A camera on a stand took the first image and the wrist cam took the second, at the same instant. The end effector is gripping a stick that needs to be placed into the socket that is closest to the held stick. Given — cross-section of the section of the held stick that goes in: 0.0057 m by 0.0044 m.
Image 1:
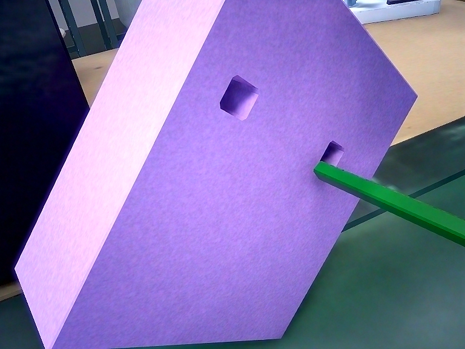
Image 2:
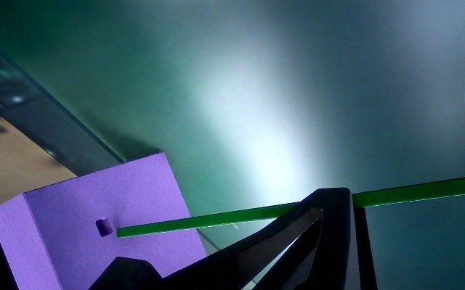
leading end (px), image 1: x=320, y=170
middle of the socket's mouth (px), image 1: x=332, y=156
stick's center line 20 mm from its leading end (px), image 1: x=369, y=191
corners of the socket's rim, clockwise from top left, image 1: x=331, y=139, x=345, y=149, x=332, y=172, x=318, y=163
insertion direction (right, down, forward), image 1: [-0.60, -0.39, 0.70]
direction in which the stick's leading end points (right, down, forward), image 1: [-0.53, -0.31, 0.79]
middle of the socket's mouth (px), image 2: x=104, y=227
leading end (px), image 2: x=119, y=232
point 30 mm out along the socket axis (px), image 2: x=138, y=213
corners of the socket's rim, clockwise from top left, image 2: x=94, y=221, x=106, y=216, x=113, y=232, x=101, y=238
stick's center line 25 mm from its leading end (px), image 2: x=149, y=228
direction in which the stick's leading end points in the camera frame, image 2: [-0.81, 0.21, 0.54]
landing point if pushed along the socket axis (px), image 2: x=116, y=234
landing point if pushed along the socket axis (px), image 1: x=313, y=166

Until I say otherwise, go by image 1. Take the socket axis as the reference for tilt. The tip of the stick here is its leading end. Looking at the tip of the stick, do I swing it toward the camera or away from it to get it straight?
Toward

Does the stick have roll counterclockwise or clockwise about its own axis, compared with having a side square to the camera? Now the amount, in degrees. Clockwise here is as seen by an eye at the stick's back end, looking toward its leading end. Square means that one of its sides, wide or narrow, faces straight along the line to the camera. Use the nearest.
22° clockwise

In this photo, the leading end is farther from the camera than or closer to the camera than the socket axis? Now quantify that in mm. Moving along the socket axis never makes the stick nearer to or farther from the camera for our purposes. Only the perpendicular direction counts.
7.1 mm closer

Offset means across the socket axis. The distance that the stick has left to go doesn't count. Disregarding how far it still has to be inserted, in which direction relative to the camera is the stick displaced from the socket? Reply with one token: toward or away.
toward

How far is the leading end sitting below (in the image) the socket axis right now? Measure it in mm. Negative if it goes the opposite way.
5.8

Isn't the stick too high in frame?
No

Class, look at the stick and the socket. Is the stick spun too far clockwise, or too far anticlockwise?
clockwise

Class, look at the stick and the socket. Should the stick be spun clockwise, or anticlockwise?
anticlockwise

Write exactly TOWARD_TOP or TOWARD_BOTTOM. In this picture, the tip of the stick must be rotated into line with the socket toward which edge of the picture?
TOWARD_TOP

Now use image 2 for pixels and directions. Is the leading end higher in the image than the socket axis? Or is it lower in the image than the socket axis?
lower

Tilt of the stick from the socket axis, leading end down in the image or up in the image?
up

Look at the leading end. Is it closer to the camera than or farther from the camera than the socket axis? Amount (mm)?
6.6 mm farther
